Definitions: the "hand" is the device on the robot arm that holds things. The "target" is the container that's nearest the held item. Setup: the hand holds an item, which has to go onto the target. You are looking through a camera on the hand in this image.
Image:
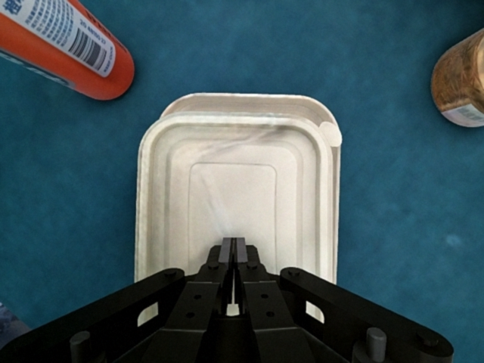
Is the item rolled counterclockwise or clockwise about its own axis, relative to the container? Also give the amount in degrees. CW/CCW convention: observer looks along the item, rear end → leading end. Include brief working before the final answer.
Across its leading end, its midline runs from (135, 246) to (337, 252)
Matched to the container, that would run from (135, 247) to (337, 251)
So it's rolled about 1° clockwise
Answer: Clockwise, 1 deg
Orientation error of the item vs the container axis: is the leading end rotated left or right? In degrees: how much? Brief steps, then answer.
Leading end at (237, 249)
10 mm back along its center line: (237, 253)
If it were straight, that would be at (237, 254)
The difference has a component of 0.4 px right
At about 1.56 px/mm, that's 0.4 / 1.56 = 0.3 mm
Its rear end leans asin(0.3 / 10) = 2° that way, so its leading end points left
Answer: Left, 2 deg
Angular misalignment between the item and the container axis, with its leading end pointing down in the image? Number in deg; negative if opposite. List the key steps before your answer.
Leading end at (237, 249)
10 mm back along its center line: (237, 253)
If it were straight, that would be at (237, 254)
The difference has a component of 0.9 px up in the image
At about 1.54 px/mm, that's 0.9 / 1.54 = 0.6 mm
Its rear end leans asin(0.6 / 10) = 3° that way, so its leading end points down in the image
Answer: 3
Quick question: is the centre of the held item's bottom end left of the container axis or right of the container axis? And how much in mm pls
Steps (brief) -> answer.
Leading end at (237, 249), container at (246, 225)
Gap along the axis ≈ 11.1 mm
Pushed straight on, it lands at (237, 244)
Its miss has a component of 8.2 px left
Scale that way ≈ 1.38 px/mm
Offset = 8.2 / 1.38 = 5.9 mm
Answer: Left, 5.9 mm
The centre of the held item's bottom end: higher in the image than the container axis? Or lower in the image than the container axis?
Lower
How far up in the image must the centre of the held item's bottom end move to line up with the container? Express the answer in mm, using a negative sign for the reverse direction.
14.3
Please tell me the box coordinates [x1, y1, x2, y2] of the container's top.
[152, 91, 342, 353]
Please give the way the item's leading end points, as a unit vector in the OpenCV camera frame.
[-0.03, 0.02, 1.00]
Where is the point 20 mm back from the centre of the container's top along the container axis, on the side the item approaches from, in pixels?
(246, 231)
